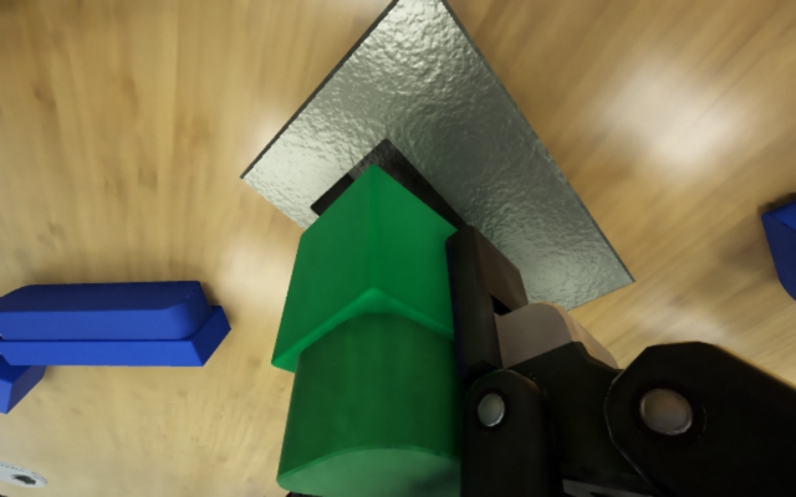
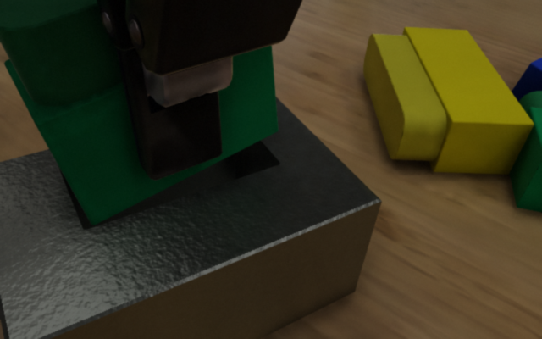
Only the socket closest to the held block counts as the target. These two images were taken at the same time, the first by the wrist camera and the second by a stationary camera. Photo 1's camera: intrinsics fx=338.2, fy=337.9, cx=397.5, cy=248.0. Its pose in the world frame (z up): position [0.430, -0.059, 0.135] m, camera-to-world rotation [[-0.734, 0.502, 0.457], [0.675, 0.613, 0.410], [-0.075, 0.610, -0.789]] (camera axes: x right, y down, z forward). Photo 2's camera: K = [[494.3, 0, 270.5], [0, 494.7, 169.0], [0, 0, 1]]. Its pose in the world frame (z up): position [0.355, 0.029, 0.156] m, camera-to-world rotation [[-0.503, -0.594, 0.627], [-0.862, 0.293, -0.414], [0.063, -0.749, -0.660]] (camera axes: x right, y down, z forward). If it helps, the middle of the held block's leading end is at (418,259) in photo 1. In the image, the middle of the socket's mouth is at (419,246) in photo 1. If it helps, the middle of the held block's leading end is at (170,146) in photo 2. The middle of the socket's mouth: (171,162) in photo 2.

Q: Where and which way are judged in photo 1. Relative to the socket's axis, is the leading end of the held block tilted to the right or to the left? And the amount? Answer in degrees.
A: 7° left

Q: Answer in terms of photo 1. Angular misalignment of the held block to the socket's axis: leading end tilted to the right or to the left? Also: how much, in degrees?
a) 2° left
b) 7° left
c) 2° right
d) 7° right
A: b

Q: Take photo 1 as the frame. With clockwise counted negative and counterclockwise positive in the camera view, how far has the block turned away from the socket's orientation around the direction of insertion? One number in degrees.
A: +4°

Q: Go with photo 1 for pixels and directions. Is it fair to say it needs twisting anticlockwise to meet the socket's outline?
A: No

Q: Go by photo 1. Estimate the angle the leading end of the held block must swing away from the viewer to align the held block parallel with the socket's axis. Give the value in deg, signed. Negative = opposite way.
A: 6

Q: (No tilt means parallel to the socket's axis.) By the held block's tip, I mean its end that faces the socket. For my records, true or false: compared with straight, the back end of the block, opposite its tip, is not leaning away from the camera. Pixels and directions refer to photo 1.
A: False

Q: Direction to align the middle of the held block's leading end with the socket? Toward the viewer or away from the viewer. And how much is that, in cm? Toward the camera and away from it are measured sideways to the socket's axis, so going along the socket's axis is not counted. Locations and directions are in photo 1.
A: 0.0 cm
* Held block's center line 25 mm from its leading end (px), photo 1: (427,330)
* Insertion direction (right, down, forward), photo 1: [0.07, -0.61, 0.79]
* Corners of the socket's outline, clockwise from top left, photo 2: (56,162), (236,112), (281,163), (83,230)
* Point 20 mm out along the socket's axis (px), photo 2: (166,112)
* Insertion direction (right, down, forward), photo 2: [-0.06, 0.75, 0.66]
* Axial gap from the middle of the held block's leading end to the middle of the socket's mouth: 0.7 cm
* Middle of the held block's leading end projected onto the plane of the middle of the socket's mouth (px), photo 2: (171,162)
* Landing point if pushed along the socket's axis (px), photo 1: (418,245)

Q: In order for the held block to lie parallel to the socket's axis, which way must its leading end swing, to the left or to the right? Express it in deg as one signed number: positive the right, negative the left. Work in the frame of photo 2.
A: -9
